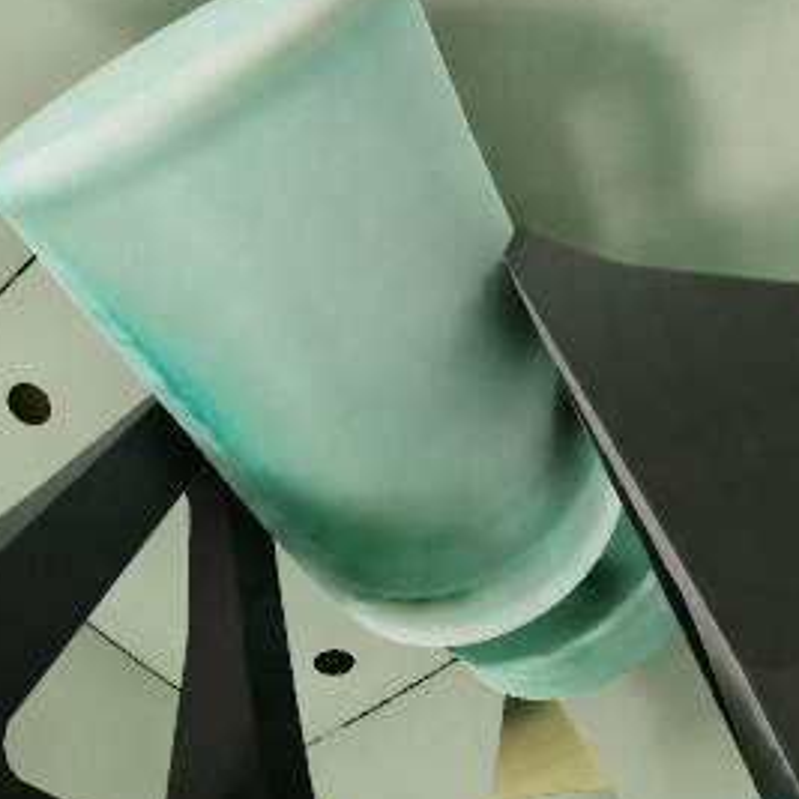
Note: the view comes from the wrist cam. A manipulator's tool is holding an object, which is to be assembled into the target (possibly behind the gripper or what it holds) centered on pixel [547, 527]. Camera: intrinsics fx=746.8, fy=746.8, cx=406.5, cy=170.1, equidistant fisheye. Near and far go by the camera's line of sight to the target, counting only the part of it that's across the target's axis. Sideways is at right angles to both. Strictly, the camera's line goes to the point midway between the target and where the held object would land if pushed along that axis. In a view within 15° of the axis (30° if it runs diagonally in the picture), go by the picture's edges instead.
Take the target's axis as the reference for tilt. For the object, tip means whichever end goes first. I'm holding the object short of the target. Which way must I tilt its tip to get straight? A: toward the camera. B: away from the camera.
A
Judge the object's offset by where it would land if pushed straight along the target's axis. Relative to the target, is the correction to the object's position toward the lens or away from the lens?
Away from the lens
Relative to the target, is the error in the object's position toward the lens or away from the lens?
Toward the lens
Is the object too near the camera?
Yes
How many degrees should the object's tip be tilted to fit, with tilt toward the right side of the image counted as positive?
9°
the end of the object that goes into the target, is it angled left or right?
left
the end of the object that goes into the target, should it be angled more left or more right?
right
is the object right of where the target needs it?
no
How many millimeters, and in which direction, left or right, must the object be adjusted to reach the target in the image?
6.1 mm, right
